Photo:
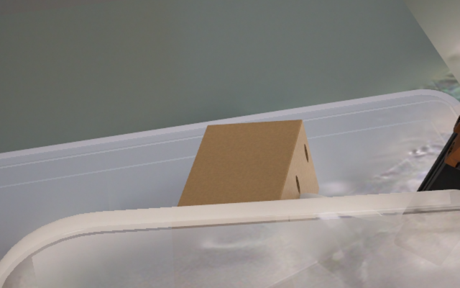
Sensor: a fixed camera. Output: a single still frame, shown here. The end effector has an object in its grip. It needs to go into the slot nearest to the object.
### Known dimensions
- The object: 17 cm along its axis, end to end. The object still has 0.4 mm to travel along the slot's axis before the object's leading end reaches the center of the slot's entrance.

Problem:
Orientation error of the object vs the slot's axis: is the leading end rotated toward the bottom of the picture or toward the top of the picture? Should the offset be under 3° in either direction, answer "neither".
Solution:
Up

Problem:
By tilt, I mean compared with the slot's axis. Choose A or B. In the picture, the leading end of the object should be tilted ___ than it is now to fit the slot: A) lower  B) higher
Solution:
A

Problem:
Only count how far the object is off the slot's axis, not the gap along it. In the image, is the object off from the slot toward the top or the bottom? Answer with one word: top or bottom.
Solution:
bottom

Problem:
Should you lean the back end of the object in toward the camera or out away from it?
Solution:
toward

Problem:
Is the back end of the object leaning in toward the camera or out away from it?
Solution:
away
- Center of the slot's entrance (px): (298, 184)
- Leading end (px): (300, 196)
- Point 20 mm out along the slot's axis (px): (344, 182)
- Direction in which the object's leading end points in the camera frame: [-0.95, -0.24, 0.21]
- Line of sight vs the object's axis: 82°
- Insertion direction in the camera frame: [-0.95, 0.05, 0.31]
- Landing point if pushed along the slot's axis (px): (299, 196)
